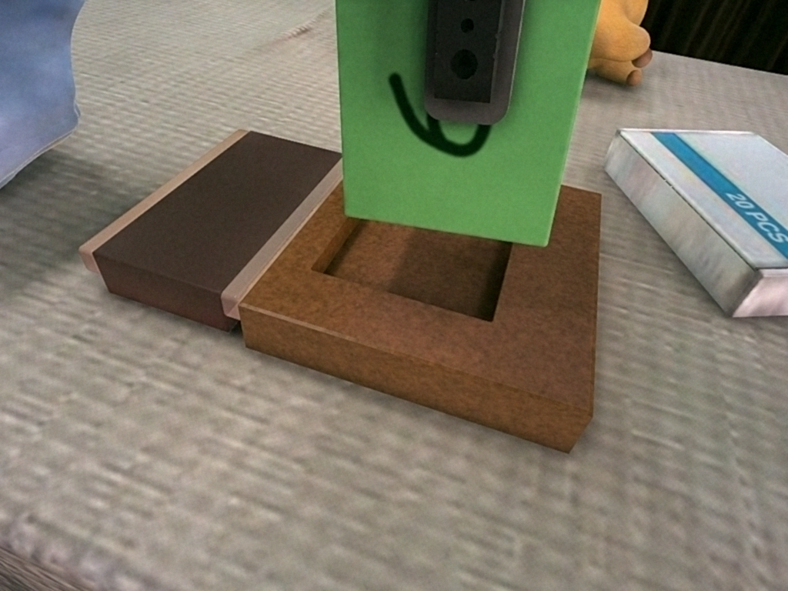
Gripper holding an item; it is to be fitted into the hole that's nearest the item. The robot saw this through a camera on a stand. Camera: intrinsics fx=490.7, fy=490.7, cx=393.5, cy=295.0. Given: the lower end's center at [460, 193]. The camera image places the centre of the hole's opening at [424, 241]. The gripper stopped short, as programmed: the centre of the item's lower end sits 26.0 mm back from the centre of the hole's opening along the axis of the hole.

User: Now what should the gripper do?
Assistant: Tilt the item's top 5° to the right and 8° toward the viewer, pivoting on its lower end. Shift the item 10 mm to the left and 2 mm away from the viewer. Then guide it straight in.

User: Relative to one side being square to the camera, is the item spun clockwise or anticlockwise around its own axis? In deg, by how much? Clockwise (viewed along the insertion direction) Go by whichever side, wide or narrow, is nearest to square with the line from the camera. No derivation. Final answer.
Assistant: Clockwise, 9°

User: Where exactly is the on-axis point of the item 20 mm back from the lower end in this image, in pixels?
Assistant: [465, 138]

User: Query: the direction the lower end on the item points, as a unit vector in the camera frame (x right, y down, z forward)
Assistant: [-0.02, 0.82, 0.57]

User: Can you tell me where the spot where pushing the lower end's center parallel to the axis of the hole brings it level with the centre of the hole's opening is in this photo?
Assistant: [449, 248]

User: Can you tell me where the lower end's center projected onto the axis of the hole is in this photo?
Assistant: [433, 185]
